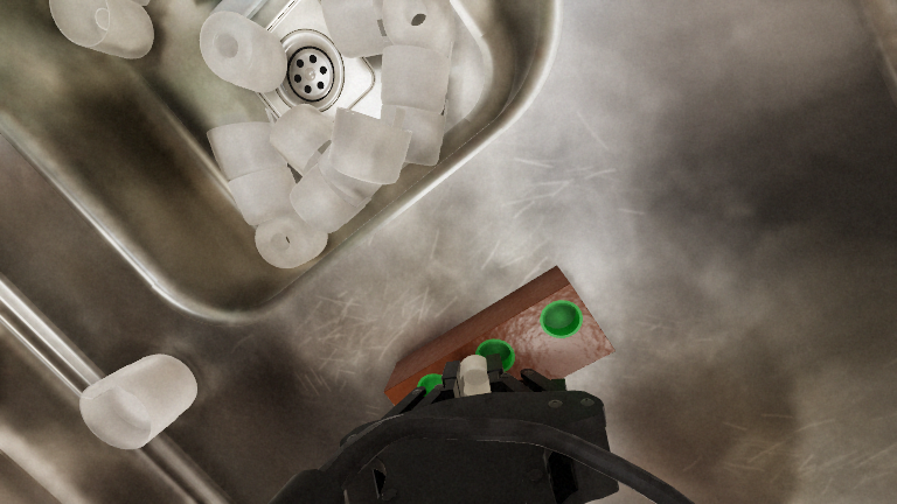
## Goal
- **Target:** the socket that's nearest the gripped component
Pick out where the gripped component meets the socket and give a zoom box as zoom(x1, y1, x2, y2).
zoom(410, 300, 530, 420)
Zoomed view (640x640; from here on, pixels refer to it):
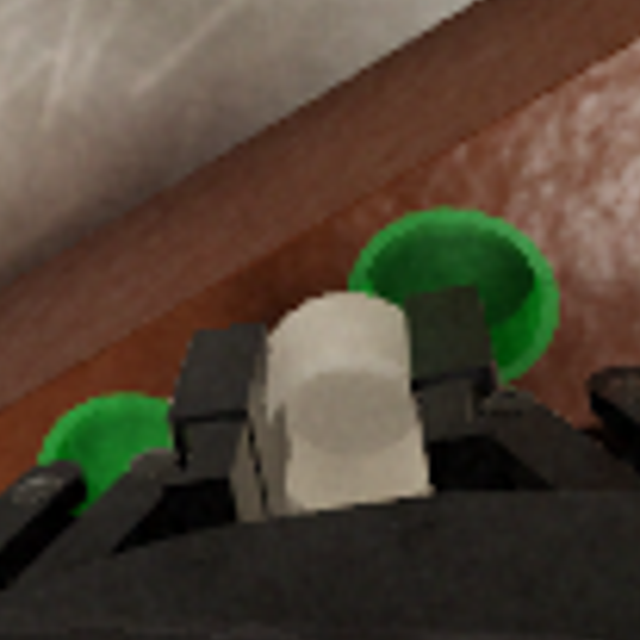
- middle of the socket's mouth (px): [452, 302]
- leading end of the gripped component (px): [350, 375]
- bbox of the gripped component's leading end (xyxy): [259, 288, 441, 461]
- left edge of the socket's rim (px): [361, 299]
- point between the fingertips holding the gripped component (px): [349, 395]
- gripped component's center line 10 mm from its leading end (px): [350, 424]
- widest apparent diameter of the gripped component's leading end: 183 px
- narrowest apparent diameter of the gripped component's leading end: 170 px
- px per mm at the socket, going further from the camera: 8.3
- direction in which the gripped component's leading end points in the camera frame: [0.08, -0.12, 0.99]
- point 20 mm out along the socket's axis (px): [458, 417]
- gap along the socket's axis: 10.4 mm
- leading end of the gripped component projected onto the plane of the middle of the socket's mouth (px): [352, 318]
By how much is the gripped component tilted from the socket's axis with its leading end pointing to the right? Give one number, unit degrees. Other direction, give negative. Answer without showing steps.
-2
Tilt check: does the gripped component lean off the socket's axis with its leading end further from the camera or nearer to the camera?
further
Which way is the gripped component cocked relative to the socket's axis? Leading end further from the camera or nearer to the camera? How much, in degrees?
further, 7 deg
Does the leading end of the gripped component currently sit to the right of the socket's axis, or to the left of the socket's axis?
left
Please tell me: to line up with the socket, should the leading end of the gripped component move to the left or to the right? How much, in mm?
right, 10.7 mm
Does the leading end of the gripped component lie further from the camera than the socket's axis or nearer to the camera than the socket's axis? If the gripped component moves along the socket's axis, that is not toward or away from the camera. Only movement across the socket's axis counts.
further
